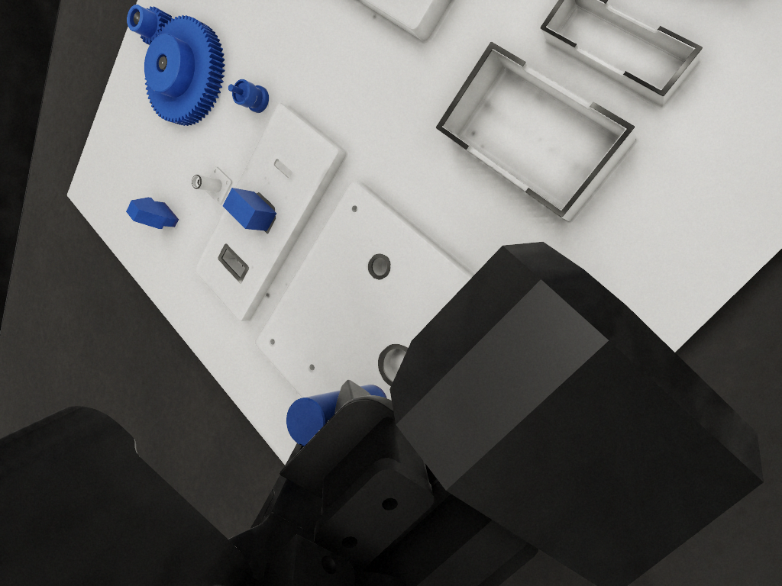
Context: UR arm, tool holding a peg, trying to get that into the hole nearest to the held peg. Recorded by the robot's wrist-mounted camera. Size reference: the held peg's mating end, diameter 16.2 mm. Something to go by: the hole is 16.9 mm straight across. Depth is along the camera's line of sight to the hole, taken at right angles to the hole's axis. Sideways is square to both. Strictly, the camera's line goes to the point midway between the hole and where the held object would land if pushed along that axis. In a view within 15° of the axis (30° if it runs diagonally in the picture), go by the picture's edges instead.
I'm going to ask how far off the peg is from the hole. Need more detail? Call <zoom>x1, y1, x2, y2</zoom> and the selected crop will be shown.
<zoom>250, 280, 450, 480</zoom>
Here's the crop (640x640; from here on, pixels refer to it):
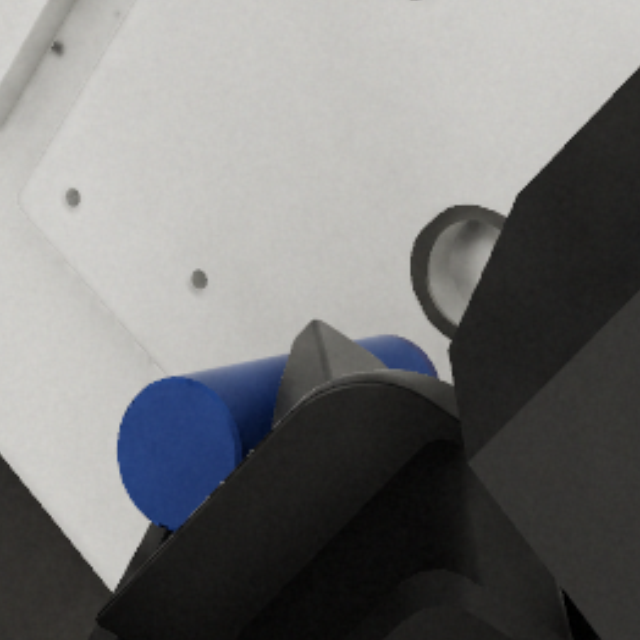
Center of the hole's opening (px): (474, 276)
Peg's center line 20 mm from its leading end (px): (315, 415)
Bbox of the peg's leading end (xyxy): [338, 334, 443, 454]
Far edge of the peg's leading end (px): (342, 414)
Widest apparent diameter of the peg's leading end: 122 px
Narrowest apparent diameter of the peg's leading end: 104 px
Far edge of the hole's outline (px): (430, 296)
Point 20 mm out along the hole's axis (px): (407, 303)
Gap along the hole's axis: 26 mm
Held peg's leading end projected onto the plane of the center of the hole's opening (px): (480, 349)

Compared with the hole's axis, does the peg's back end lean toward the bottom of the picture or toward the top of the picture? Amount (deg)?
5° up

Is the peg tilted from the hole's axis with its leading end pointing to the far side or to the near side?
Far side

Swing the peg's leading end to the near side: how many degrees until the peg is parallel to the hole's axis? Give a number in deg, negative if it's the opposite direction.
+7
